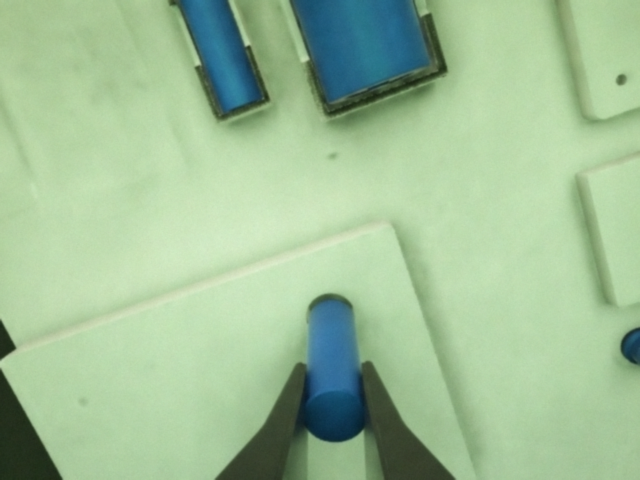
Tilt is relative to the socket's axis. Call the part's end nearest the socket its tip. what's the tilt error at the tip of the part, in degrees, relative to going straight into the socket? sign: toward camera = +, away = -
+5°
